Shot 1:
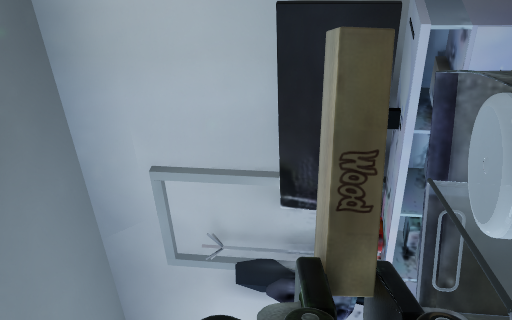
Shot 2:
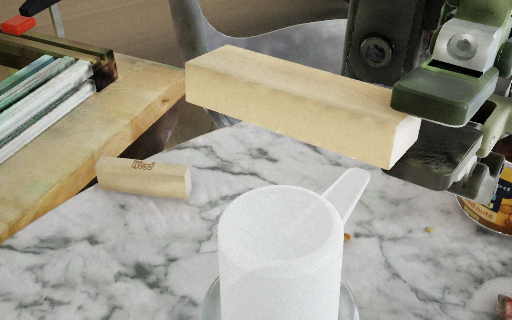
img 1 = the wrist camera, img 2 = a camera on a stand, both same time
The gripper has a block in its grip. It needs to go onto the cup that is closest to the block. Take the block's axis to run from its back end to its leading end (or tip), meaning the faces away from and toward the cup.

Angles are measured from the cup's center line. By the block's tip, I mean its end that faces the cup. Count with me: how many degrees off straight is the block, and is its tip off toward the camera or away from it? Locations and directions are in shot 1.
9 degrees, away from the camera.
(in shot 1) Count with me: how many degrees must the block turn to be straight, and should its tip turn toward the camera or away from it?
9 degrees, toward the camera.
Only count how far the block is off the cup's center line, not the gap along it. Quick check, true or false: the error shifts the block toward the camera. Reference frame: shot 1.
True
